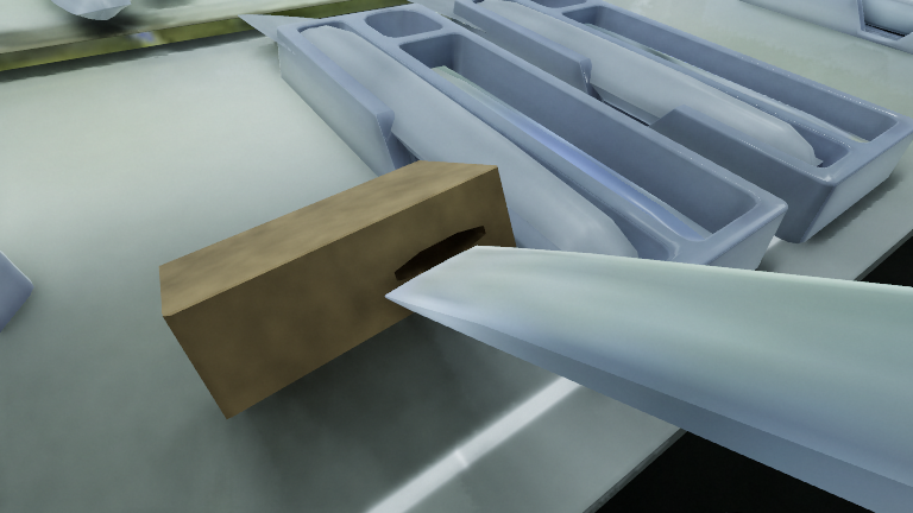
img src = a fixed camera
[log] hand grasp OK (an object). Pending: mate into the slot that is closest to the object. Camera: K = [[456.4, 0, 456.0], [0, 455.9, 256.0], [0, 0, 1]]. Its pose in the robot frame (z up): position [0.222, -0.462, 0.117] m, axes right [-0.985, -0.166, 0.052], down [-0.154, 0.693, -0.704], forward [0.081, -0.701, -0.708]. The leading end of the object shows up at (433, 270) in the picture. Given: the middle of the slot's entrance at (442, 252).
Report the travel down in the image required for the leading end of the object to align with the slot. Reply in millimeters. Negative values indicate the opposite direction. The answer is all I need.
-3.9
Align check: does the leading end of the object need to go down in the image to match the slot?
no
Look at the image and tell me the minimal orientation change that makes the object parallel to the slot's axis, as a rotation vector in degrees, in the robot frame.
[-5, -5, 0]
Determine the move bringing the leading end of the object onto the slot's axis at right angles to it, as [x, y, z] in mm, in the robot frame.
[-4.2, -4.2, -0.1]
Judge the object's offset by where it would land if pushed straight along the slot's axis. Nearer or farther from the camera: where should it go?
farther
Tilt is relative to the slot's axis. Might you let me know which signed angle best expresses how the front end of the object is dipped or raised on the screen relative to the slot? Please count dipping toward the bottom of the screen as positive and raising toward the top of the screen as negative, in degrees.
+6°
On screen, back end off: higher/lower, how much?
Higher, 6°
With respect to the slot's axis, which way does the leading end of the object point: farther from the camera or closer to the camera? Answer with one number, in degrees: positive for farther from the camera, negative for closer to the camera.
+4
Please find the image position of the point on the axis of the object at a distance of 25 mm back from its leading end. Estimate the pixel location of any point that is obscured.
(519, 290)
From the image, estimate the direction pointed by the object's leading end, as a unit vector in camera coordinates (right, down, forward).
[-0.52, -0.09, 0.85]
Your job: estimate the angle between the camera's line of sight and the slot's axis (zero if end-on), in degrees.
34
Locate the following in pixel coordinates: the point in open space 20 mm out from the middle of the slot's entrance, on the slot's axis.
(504, 275)
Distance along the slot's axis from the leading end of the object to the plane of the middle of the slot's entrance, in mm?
6.2 mm
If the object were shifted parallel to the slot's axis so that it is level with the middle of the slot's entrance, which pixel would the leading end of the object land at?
(417, 263)
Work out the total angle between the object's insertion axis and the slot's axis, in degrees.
7
